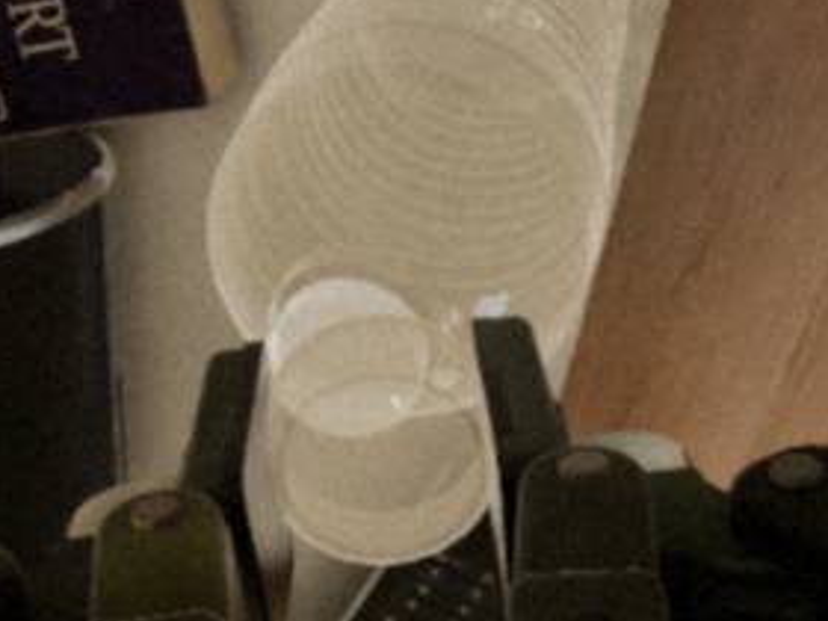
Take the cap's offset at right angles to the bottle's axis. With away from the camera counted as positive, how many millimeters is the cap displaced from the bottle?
-11 mm
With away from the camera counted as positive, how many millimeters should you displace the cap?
11 mm
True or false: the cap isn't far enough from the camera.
True
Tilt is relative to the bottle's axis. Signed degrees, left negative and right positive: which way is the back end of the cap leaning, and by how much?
+9°
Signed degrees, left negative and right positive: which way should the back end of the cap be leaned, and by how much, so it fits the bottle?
-9°
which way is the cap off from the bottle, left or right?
right
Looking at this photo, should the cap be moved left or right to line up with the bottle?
It should be moved left.
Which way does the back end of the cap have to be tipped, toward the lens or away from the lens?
Away from the lens
